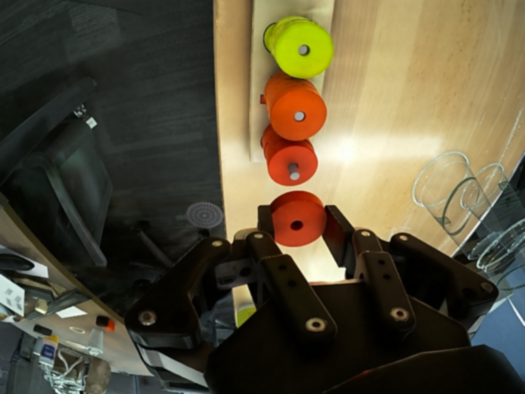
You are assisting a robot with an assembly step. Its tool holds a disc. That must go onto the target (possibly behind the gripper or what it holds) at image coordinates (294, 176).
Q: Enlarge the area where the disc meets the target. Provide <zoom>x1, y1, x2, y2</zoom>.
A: <zoom>230, 150, 350, 270</zoom>
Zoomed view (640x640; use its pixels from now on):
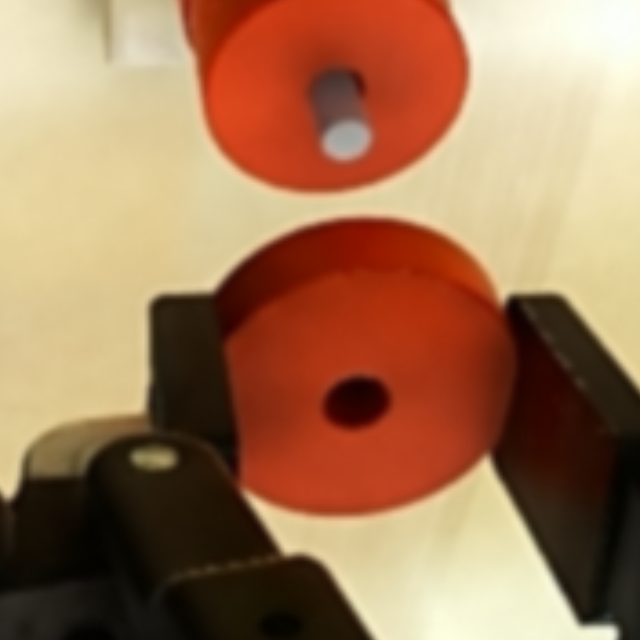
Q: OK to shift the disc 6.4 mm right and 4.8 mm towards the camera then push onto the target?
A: Not yet. Tilt the disc's rear end 10° away from the camera, pivoting on its leading end. Then make that move, and slide it straight on.
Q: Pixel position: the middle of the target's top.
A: (347, 141)
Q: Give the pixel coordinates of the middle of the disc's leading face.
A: (349, 346)
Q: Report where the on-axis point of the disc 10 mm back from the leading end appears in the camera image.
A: (362, 401)
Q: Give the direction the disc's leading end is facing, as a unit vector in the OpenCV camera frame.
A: [-0.05, -0.56, 0.83]
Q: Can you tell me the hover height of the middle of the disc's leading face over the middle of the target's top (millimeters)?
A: 29.8 mm
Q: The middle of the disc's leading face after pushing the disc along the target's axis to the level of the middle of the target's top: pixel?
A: (307, 180)
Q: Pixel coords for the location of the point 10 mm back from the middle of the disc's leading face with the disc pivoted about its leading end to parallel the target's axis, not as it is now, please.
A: (365, 411)
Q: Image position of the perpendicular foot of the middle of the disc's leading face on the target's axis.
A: (395, 305)
